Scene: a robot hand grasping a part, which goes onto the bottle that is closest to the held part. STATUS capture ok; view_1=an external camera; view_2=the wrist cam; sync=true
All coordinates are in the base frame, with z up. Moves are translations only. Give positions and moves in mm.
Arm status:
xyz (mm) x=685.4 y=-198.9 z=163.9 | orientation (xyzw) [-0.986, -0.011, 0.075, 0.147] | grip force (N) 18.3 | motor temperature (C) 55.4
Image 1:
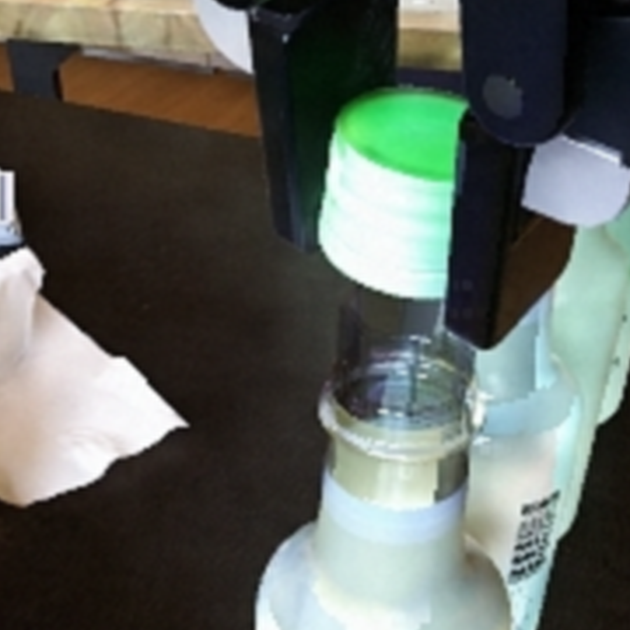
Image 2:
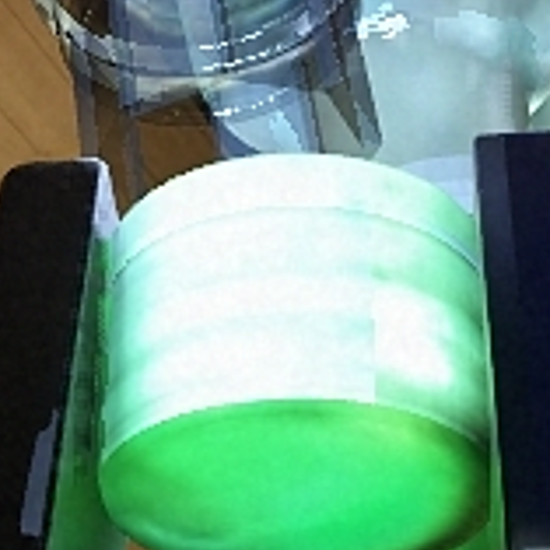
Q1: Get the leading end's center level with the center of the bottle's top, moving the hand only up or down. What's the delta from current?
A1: x=0.0 y=0.0 z=-7.4
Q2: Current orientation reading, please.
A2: [-0.986, -0.011, 0.075, 0.147]
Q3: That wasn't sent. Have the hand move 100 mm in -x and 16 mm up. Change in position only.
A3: x=-100.0 y=0.0 z=16.0
